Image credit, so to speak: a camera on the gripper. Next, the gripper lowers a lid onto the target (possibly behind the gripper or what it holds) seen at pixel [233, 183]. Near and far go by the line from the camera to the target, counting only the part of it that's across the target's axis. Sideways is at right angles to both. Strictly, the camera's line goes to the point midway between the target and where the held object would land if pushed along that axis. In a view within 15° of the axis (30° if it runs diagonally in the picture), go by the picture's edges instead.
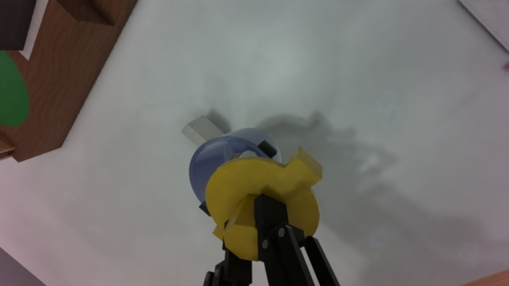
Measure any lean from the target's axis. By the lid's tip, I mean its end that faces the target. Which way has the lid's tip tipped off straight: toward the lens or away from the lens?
Toward the lens, by 5°.
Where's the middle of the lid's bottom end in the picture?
(263, 197)
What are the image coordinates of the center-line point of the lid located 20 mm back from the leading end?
(255, 220)
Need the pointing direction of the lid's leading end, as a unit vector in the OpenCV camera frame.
[0.27, -0.43, 0.86]
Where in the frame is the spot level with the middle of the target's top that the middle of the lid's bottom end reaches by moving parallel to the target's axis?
(265, 191)
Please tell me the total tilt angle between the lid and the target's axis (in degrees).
5
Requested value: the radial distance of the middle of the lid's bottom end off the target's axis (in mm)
22
